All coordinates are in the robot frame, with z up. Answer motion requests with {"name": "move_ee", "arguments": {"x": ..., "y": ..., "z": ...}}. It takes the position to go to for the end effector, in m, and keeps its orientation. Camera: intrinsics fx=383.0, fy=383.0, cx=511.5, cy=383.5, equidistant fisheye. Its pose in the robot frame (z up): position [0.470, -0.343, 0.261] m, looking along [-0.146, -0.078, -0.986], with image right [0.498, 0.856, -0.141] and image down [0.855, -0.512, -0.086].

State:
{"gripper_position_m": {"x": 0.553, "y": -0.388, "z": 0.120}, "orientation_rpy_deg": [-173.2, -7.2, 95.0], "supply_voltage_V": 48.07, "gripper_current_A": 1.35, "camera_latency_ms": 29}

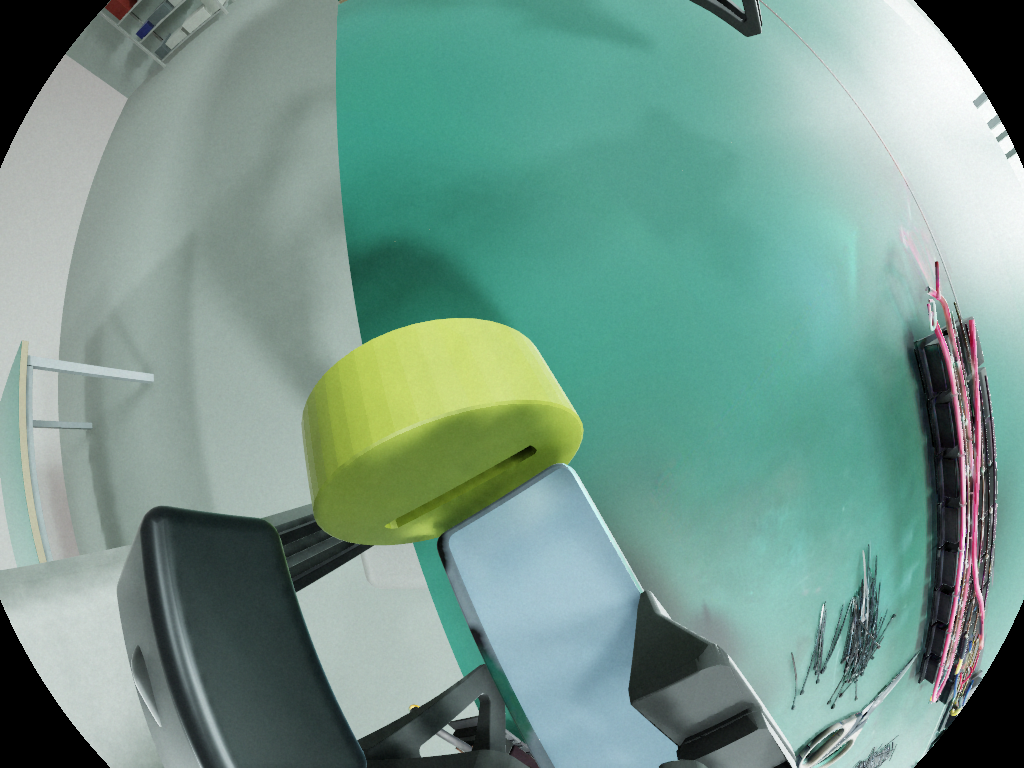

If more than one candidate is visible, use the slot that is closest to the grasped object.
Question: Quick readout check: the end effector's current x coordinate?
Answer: 0.553
